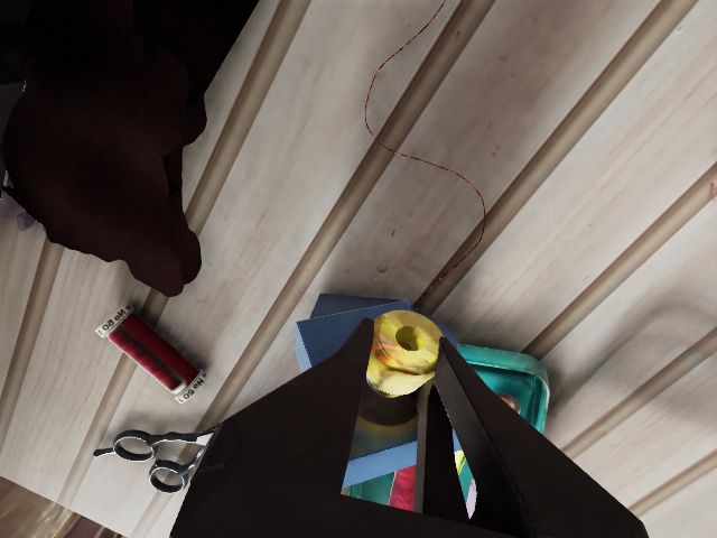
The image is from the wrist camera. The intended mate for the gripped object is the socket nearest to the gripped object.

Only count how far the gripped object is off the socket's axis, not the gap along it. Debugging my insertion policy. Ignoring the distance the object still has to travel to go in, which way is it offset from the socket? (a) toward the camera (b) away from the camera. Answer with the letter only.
a
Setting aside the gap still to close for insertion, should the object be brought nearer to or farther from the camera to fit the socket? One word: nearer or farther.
farther
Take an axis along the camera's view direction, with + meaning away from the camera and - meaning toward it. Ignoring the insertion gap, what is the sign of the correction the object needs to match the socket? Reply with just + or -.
+
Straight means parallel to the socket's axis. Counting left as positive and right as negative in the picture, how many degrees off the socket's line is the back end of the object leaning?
-9.0°
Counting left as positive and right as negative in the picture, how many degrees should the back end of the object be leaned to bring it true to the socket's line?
9.0°
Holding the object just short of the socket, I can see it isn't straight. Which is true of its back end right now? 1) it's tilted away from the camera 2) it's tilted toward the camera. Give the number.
2
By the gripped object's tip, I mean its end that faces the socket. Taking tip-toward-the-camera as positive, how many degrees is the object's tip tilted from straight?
-3.2 degrees
